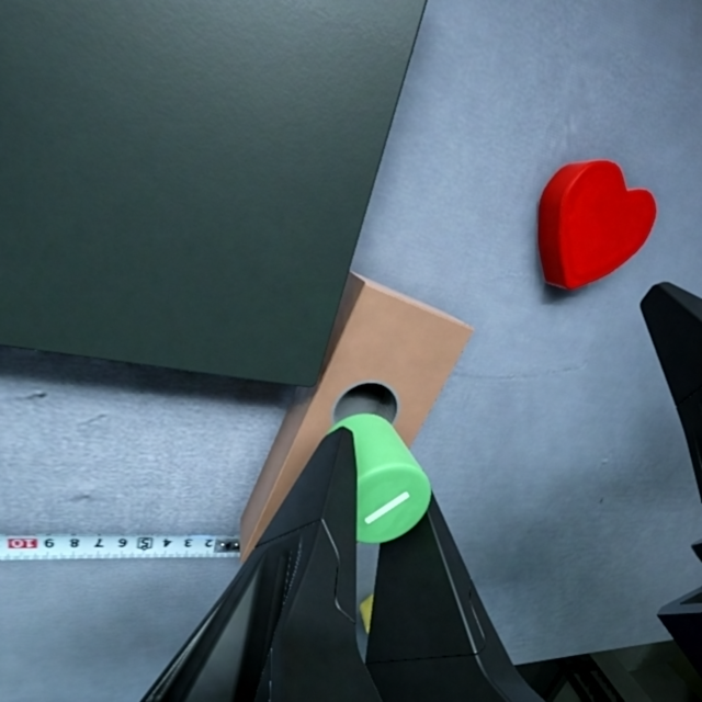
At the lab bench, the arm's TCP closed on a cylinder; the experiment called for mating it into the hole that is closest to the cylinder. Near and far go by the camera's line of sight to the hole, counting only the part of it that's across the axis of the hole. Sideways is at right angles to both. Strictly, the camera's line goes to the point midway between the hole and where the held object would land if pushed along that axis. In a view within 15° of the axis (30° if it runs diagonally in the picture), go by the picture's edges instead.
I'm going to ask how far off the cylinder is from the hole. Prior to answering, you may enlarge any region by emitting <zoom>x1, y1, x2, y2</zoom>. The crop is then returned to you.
<zoom>210, 350, 470, 610</zoom>
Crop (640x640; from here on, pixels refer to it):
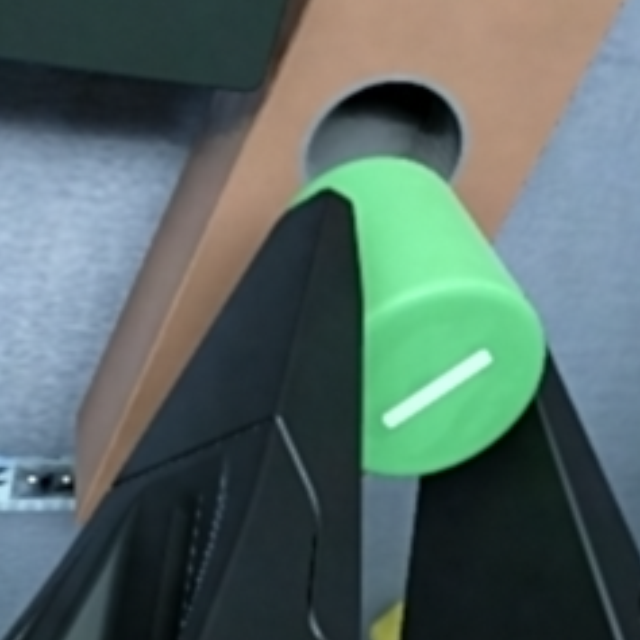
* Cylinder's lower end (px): [364, 240]
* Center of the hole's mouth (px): [385, 154]
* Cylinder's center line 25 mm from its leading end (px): [426, 367]
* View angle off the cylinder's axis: 40°
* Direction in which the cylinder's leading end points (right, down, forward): [-0.28, -0.36, 0.89]
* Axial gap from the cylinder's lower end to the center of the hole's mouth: 30 mm
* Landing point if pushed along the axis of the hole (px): [316, 134]
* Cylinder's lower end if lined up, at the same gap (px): [445, 259]
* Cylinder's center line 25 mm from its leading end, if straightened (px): [422, 368]

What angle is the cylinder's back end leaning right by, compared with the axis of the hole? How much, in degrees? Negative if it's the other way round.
+1

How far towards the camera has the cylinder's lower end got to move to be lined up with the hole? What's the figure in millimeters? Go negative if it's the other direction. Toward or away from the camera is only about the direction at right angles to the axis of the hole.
-10

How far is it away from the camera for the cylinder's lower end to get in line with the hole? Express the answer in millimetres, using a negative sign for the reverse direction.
+10

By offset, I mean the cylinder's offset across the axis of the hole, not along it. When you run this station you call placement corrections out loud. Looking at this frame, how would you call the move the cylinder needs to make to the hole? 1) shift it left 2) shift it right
2

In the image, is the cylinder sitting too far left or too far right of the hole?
Left
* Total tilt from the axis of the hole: 1°
